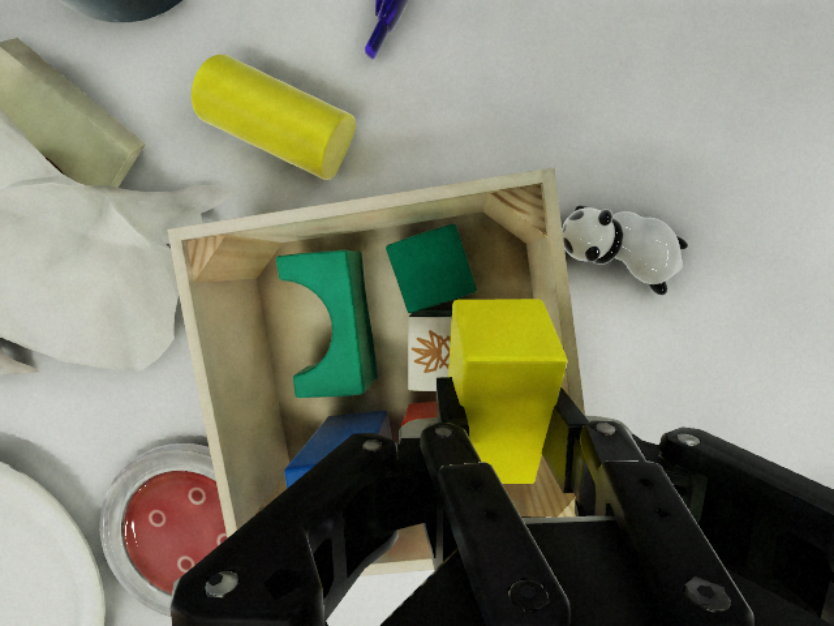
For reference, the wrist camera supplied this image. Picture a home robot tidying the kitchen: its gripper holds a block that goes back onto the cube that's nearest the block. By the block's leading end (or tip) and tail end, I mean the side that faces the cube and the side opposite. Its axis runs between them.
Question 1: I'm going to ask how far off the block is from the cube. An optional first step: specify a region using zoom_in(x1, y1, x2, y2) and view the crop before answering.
zoom_in(360, 240, 630, 510)
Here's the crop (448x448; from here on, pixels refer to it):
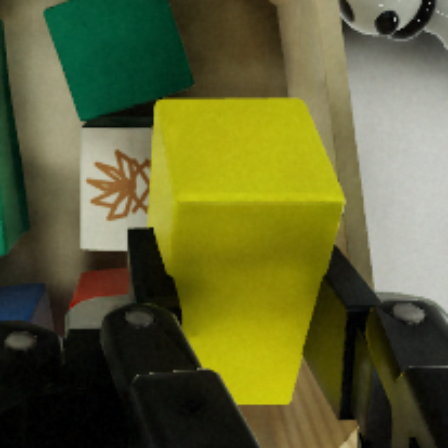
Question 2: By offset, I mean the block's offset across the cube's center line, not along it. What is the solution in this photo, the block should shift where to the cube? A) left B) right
A
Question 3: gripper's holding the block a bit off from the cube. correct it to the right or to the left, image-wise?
to the left
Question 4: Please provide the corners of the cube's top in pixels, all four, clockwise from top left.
(79, 125), (209, 128), (205, 255), (77, 251)
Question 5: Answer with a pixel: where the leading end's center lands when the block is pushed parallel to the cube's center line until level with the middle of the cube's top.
(210, 192)
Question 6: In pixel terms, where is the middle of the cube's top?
(142, 190)
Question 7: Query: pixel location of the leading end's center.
(215, 208)
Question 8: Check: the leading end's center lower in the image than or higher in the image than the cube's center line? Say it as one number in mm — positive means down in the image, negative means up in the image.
0.1
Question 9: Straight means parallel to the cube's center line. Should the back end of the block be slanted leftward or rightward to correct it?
It should be slanted leftward.
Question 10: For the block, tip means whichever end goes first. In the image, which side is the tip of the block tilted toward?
Left
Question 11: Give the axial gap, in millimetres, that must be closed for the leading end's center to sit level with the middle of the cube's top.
Hard to tell when looking along the axis: probably 5 to 25 mm. A side view would help.
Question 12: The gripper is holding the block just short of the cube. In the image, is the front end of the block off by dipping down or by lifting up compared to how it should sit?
up
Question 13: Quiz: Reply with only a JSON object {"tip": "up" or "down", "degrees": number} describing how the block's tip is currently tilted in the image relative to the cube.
{"tip": "up", "degrees": 32}
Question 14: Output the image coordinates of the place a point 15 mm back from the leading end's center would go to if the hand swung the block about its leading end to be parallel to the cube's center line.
(220, 224)
